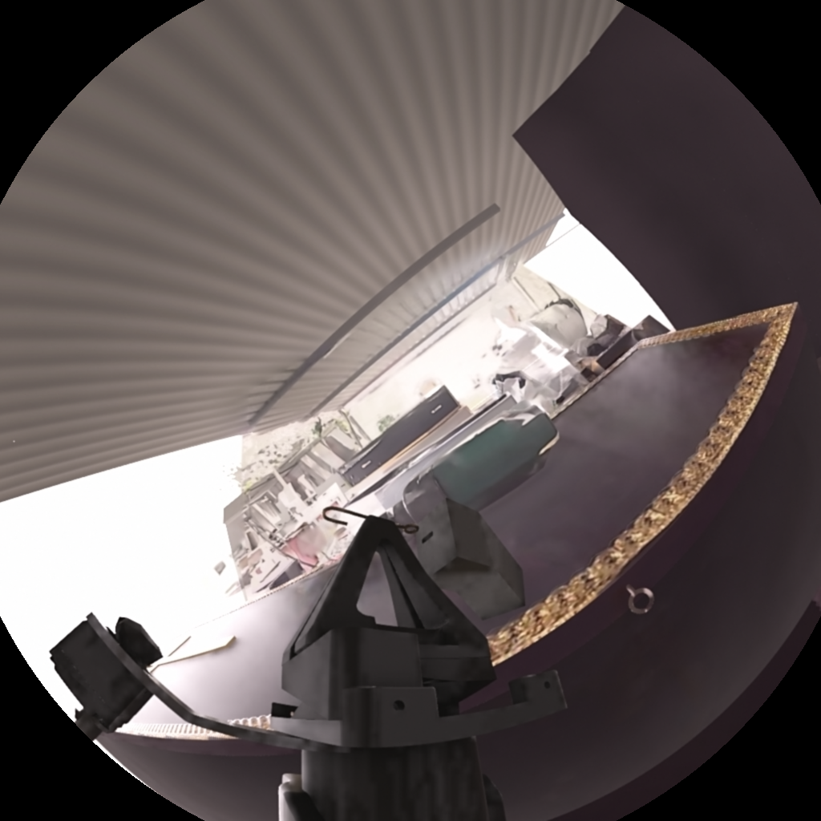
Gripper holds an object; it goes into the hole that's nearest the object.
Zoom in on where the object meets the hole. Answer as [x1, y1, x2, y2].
[370, 480, 470, 580]
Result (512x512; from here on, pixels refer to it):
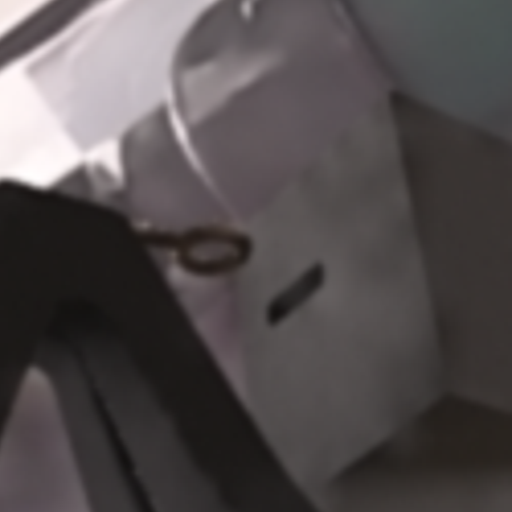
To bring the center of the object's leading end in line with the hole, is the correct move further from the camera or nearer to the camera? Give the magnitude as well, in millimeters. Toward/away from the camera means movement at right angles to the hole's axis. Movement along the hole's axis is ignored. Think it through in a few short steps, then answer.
Leading end at (248, 257), hole at (295, 294)
Gap along the axis ≈ 6.6 mm
Pushed straight in, it lands at (299, 276)
Its miss has a component of 2.7 px further from the camera
Scale that way ≈ 5.18 px/mm
Offset = 2.7 / 5.18 = 0.5 mm
Final answer: nearer, 0.5 mm
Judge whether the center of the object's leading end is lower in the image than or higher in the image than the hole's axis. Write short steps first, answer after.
Leading end at (248, 257), hole at (295, 294)
Gap along the axis ≈ 6.6 mm
Pushed straight in, it lands at (299, 276)
Its miss has a component of 17.6 px toward the top of the picture
Scale that way ≈ 9.54 px/mm
Offset = 17.6 / 9.54 = 1.8 mm
Final answer: higher
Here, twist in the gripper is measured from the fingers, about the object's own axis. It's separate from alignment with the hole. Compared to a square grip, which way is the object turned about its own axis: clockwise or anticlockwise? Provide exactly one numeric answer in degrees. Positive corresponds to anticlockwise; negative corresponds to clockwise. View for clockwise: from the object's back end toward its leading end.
-1
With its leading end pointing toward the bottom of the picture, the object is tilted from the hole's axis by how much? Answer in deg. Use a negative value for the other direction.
-8
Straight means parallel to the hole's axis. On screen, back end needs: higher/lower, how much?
Higher, 8°
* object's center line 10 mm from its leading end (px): (160, 238)
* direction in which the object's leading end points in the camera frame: [0.88, 0.34, 0.33]
